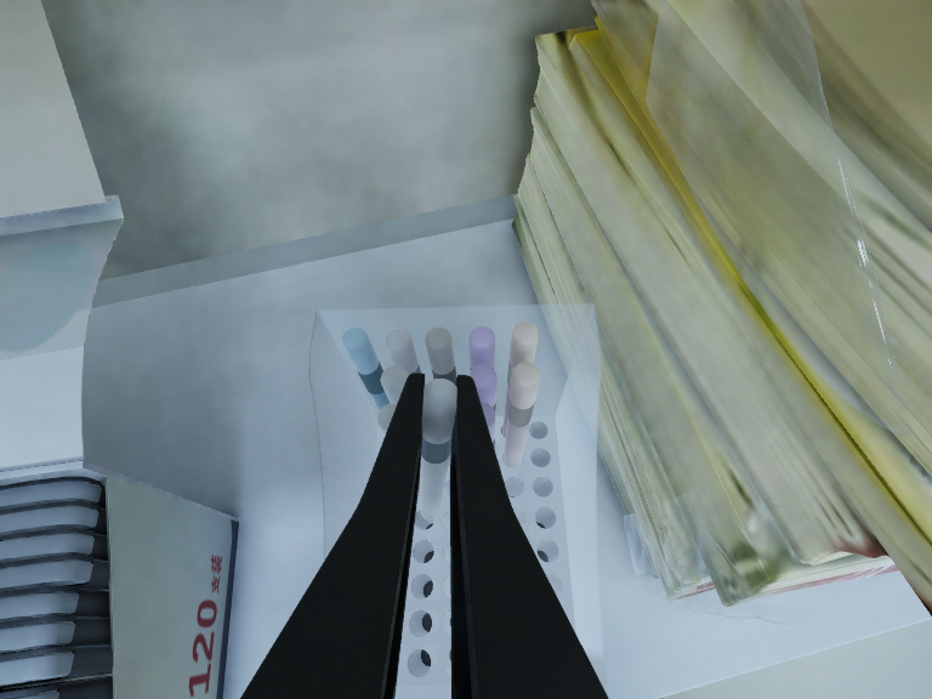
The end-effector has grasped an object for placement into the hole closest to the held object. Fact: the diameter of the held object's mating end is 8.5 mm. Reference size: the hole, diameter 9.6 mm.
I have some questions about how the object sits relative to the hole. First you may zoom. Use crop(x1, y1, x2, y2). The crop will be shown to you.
crop(360, 450, 490, 580)
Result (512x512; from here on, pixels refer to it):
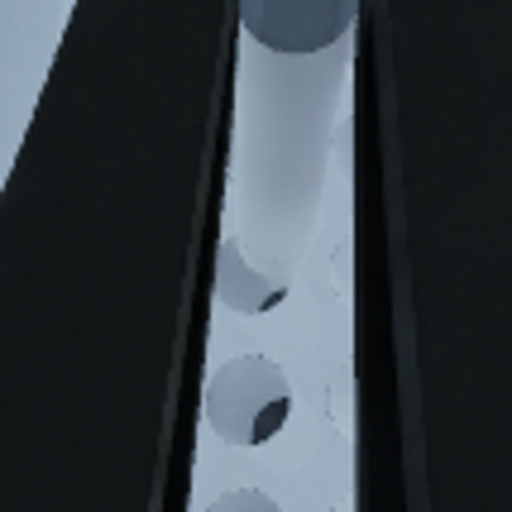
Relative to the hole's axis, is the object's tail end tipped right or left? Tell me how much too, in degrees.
7° right
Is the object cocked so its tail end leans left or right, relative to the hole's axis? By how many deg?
7° right
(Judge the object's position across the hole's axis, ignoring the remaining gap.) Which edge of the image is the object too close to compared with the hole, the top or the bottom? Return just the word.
top
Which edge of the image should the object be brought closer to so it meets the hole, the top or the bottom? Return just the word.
bottom
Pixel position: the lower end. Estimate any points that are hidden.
(274, 240)
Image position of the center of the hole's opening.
(252, 270)
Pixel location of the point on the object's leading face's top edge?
(275, 202)
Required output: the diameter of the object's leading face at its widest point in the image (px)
78
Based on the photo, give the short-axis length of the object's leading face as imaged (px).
73
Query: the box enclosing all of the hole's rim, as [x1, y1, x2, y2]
[210, 227, 294, 314]
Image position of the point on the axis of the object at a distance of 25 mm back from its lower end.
(278, 197)
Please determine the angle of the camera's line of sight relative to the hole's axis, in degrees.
12
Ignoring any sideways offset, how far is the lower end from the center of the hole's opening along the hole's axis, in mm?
Hard to tell when looking along the axis: probably 0 to 14 mm. A side view would settle it.
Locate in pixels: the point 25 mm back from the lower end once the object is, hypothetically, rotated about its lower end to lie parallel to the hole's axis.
(248, 195)
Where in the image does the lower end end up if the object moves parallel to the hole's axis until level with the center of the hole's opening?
(276, 243)
